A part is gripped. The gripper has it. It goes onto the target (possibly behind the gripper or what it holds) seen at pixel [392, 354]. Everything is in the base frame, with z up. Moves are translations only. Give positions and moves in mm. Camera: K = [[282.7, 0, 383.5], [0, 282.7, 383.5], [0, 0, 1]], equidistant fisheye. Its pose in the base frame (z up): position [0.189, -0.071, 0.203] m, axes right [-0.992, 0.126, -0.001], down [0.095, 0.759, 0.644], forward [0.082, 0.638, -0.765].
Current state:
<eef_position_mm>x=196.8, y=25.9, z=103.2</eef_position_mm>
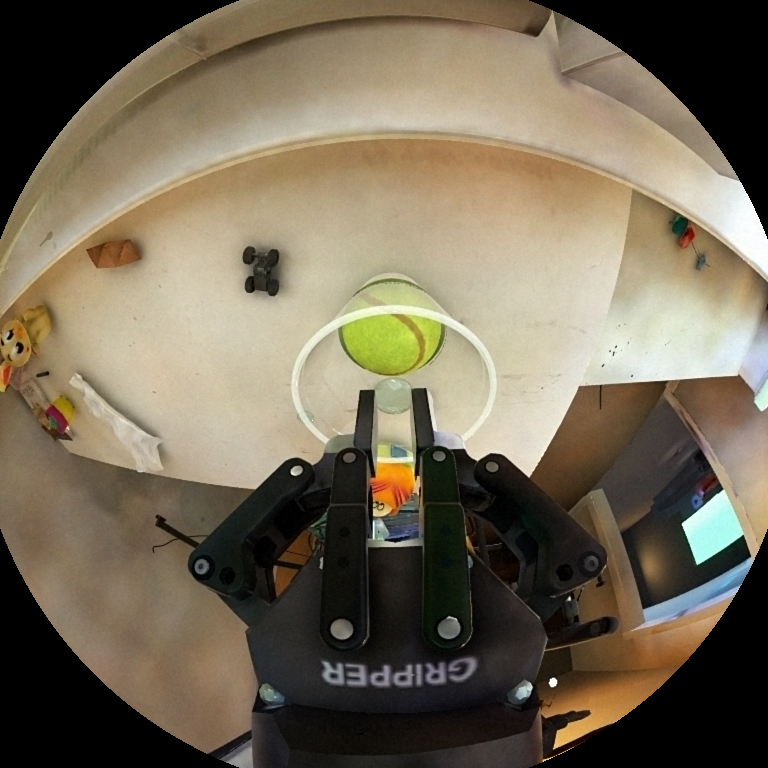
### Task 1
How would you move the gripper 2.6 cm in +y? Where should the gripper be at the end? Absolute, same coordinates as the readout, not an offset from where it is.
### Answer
x=196.8, y=51.9, z=103.2
